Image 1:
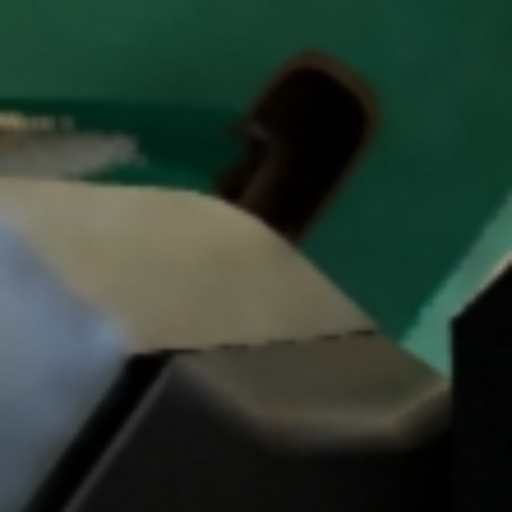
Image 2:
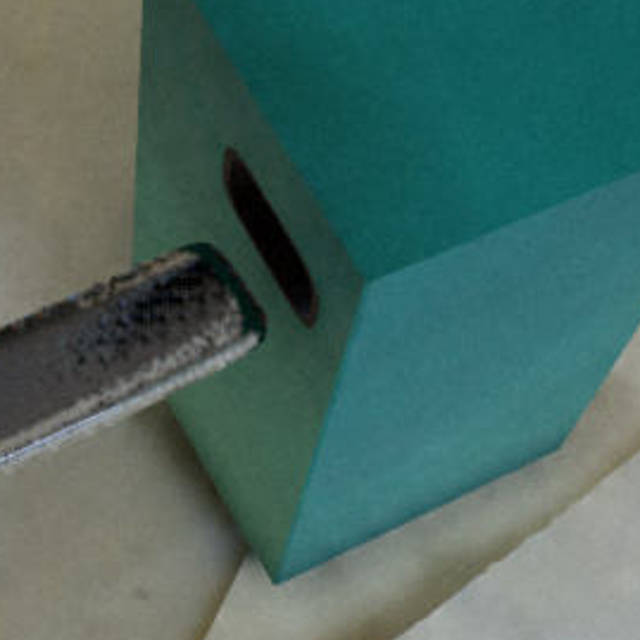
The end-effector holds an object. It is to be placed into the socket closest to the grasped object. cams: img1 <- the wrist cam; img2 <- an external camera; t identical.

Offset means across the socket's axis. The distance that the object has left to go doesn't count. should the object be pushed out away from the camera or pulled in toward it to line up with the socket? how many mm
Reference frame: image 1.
pulled in toward the camera, 3.3 mm
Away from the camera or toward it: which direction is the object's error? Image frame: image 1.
Away from the camera.
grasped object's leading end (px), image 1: (220, 186)
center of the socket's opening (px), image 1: (278, 170)
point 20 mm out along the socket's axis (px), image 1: (197, 152)
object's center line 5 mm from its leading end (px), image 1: (198, 186)
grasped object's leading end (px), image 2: (244, 286)
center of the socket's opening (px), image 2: (269, 238)
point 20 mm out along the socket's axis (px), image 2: (108, 301)
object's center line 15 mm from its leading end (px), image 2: (128, 341)
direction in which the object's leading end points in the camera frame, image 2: [0.79, -0.47, 0.41]
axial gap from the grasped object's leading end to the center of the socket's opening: 4.9 mm
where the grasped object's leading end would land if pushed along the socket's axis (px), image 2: (282, 271)
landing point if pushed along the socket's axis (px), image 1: (239, 189)
